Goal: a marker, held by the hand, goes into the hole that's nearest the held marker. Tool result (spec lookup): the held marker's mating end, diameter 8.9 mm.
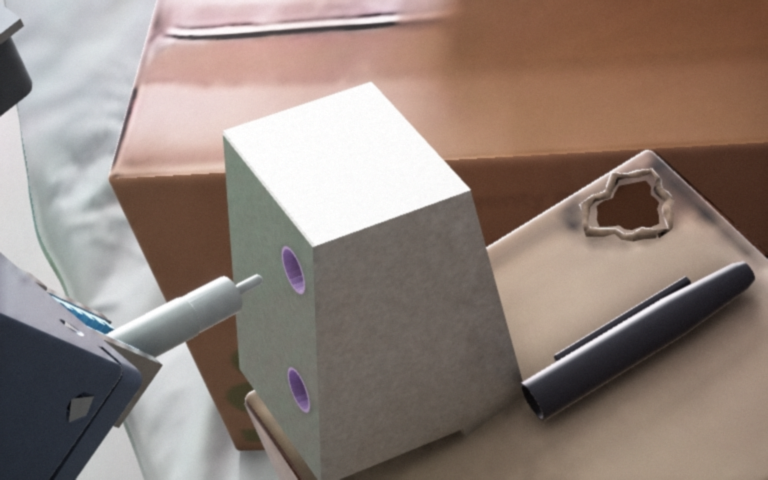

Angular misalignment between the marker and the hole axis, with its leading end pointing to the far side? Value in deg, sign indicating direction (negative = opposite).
14
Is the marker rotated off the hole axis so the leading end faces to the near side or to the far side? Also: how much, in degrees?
Far side, 14°
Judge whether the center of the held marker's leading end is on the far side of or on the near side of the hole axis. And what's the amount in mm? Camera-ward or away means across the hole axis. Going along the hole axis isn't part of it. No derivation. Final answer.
Near side, 4.8 mm
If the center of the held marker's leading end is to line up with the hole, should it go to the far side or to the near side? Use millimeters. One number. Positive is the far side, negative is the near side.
4.8
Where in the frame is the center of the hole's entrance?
[293, 270]
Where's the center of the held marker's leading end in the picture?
[261, 278]
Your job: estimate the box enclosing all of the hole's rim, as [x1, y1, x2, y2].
[283, 248, 303, 291]
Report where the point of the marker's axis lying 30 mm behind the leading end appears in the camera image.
[159, 331]
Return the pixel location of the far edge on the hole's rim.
[286, 272]
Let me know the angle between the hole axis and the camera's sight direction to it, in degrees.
72°
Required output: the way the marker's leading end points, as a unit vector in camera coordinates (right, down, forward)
[0.72, -0.39, 0.57]
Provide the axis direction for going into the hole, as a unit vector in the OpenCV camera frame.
[0.88, -0.32, 0.36]
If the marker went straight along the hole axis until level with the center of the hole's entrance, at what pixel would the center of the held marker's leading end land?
[298, 264]
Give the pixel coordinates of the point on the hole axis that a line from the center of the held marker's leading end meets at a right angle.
[256, 283]
